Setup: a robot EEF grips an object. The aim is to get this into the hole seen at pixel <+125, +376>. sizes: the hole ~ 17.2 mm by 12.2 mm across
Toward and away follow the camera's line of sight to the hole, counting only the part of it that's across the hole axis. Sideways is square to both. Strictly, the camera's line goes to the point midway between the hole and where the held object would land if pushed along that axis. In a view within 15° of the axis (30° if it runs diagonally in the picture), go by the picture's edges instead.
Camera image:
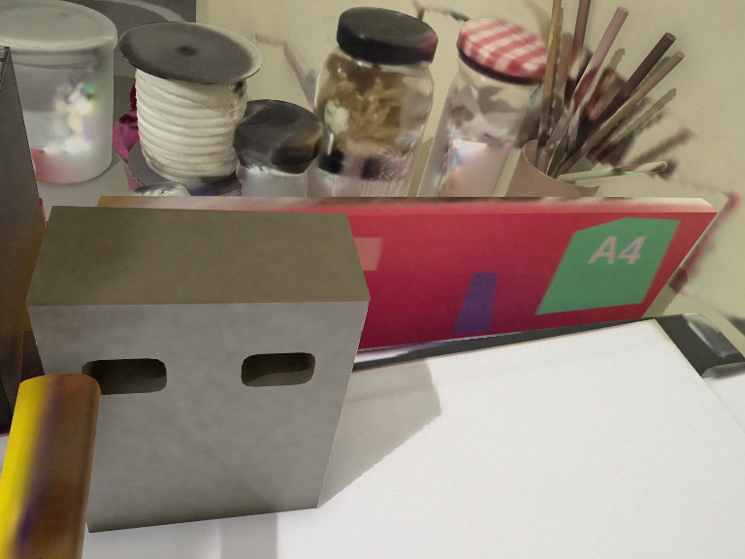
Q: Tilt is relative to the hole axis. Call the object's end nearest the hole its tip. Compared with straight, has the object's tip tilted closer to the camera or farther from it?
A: Closer to the camera.
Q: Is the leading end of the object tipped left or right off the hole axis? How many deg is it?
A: left, 1.4°
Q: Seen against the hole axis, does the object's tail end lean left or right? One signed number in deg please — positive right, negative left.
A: +1.4
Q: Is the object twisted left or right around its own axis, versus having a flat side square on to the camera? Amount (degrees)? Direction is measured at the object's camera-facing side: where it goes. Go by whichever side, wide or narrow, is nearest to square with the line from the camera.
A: left, 15.7°
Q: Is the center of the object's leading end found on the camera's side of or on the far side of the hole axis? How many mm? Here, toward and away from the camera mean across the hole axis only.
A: camera's side, 6.3 mm
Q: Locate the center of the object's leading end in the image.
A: x=62, y=380
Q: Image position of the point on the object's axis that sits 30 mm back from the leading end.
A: x=38, y=536
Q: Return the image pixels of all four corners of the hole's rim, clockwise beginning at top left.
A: x=79, y=360, x=165, y=357, x=167, y=391, x=86, y=395
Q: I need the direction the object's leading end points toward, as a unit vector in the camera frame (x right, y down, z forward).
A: [-0.17, -0.78, 0.60]
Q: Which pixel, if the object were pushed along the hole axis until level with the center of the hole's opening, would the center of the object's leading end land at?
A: x=68, y=353
